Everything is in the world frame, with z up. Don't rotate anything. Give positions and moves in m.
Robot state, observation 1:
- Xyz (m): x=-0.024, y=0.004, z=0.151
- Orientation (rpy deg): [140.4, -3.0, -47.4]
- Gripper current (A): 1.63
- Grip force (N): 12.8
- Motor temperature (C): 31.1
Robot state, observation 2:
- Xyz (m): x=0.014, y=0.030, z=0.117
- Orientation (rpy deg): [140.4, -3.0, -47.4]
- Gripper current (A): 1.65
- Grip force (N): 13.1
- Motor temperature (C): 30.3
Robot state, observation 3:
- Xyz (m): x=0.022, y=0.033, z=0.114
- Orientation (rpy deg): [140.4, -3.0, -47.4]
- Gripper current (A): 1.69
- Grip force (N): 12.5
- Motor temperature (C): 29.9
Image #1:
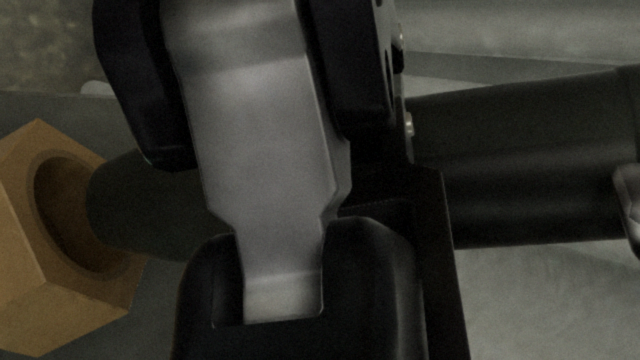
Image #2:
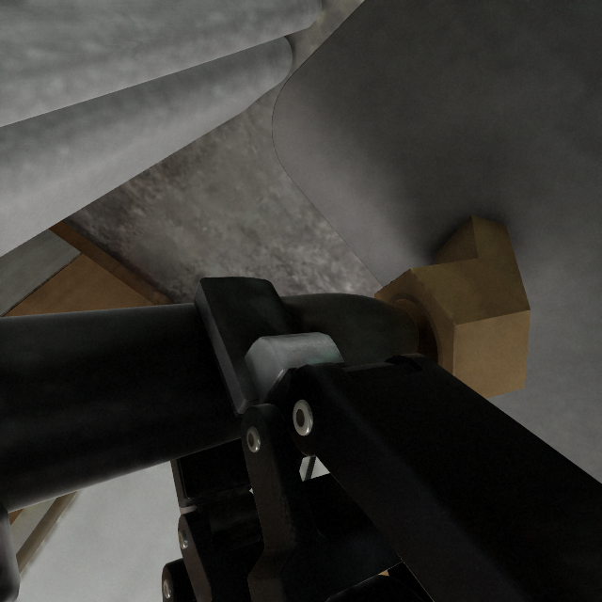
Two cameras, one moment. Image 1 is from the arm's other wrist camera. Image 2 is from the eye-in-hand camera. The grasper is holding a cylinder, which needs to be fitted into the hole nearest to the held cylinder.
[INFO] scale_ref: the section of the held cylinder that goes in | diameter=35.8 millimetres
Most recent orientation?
[140.4, -3.0, -47.4]
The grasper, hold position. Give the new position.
x=0.022, y=0.033, z=0.114
